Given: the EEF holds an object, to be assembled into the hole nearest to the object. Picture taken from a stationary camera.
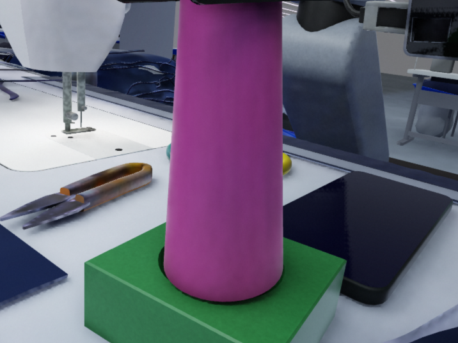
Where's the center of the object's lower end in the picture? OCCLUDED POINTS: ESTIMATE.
(223, 261)
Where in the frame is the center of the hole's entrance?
(221, 260)
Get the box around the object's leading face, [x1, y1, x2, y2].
[164, 230, 282, 301]
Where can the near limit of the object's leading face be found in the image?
(219, 301)
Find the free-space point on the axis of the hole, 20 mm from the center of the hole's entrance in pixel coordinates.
(227, 207)
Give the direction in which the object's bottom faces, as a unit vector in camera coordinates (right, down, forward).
[-0.03, 0.93, 0.36]
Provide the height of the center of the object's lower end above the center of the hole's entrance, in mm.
2.8 mm
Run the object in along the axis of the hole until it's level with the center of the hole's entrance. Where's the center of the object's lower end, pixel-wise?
(222, 268)
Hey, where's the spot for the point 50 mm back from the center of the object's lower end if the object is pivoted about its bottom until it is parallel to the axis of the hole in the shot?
(240, 114)
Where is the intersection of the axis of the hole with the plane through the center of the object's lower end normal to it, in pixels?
(222, 253)
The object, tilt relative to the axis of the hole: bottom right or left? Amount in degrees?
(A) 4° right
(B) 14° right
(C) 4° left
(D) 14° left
A
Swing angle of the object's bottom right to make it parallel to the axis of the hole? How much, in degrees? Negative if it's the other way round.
-4
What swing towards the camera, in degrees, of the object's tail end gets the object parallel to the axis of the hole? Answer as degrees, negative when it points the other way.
-4
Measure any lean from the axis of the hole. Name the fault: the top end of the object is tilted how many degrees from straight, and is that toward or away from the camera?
4 degrees toward the camera
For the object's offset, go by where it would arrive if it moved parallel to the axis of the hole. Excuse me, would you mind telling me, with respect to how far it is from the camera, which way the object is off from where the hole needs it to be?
Too near the camera
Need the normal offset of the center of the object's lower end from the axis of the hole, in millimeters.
5.1 mm
